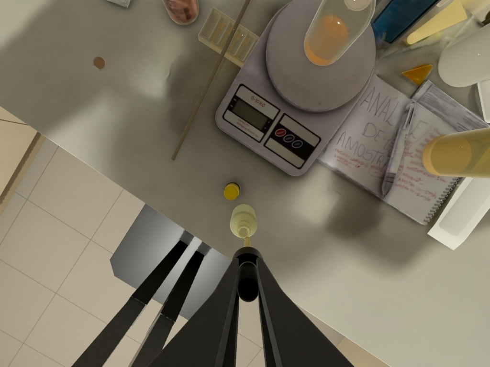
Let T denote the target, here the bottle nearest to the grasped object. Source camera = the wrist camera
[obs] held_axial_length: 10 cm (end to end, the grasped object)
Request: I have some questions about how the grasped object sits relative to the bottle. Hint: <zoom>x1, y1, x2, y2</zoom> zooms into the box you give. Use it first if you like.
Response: <zoom>180, 200, 280, 300</zoom>
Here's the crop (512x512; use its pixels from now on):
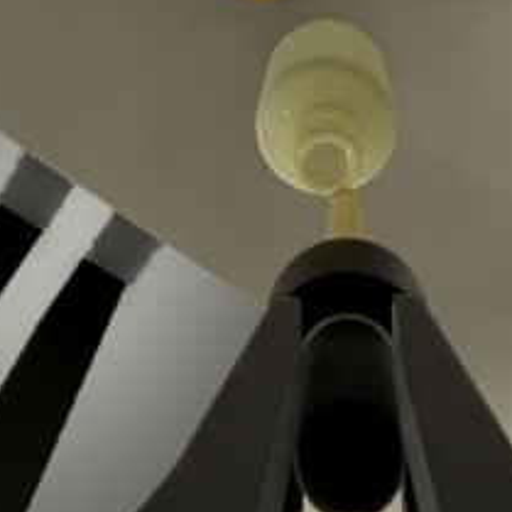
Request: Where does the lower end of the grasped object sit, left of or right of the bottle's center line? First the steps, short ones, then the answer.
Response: Leading end at [344, 196], bottle at [327, 163]
Gap along the axis ≈ 28.5 mm
Pushed straight in, it lands at [342, 147]
Its miss has a component of 15.5 px right
Scale that way ≈ 4.02 px/mm
Offset = 15.5 / 4.02 = 3.9 mm
So: right
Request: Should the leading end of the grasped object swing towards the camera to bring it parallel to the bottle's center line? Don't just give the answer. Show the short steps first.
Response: If it were straight, the grasped object would be seen about 24° from end-on
It's seen about 16° from end-on
Its rear end leans 24 - 16 = 8° towards the camera, so its leading end points away from the camera
So: yes
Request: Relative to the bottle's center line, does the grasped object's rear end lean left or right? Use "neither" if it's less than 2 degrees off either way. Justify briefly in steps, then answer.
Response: Leading end at [344, 196]
50 mm back along its center line: [346, 287]
If it were straight, that would be at [351, 335]
The difference has a component of 3.6 px left
At about 6.39 px/mm, that's 3.6 / 6.39 = 0.6 mm
Its rear end leans asin(0.6 / 50) = 1° that way, so its leading end points right
So: neither
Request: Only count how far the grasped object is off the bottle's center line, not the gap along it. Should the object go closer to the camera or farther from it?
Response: Farther
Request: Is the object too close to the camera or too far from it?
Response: Too close
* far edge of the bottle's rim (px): [327, 185]
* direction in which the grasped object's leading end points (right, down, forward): [0.01, 0.05, 1.00]
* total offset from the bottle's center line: 5.7 mm
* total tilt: 9 degrees
